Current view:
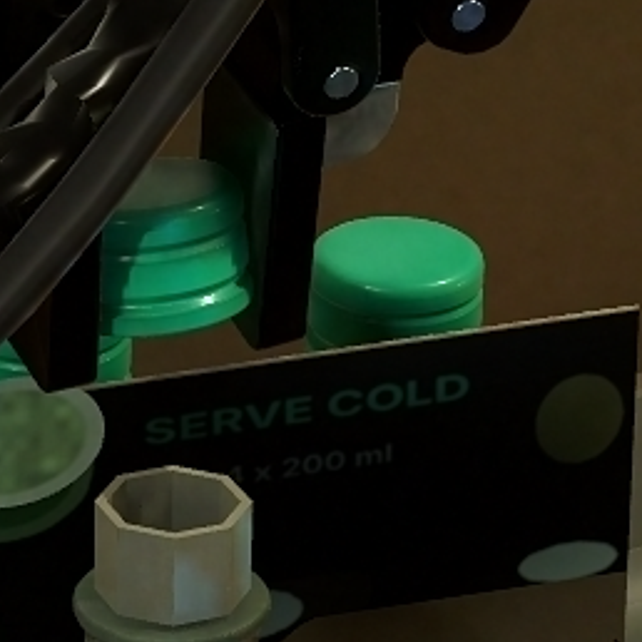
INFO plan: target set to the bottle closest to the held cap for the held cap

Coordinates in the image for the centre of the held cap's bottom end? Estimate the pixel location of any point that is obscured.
(155, 304)
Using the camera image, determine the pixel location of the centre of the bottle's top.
(173, 501)
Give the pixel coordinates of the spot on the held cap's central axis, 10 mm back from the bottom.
(148, 232)
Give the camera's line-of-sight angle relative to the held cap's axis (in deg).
71.1 degrees
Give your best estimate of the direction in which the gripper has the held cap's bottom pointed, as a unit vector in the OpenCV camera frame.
[0.07, 0.94, 0.35]
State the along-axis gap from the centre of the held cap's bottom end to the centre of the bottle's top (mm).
27.3 mm
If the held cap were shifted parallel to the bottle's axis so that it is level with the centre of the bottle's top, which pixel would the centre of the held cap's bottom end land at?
(152, 489)
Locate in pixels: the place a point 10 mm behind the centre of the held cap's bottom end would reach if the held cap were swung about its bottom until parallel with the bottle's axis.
(156, 235)
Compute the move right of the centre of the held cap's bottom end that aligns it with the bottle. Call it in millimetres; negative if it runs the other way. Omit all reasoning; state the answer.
2.8
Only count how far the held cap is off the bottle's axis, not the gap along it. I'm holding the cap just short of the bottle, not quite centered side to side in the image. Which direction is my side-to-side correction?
Rightward.
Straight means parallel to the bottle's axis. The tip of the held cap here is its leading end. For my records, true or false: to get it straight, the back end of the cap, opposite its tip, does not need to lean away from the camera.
True
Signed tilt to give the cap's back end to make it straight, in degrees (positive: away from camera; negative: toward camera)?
-6.5°
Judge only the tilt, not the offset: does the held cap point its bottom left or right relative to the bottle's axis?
right
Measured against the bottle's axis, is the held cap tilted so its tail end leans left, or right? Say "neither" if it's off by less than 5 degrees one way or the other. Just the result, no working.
left
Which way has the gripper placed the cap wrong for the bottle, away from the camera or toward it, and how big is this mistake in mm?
Away from the camera, 3.5 mm.
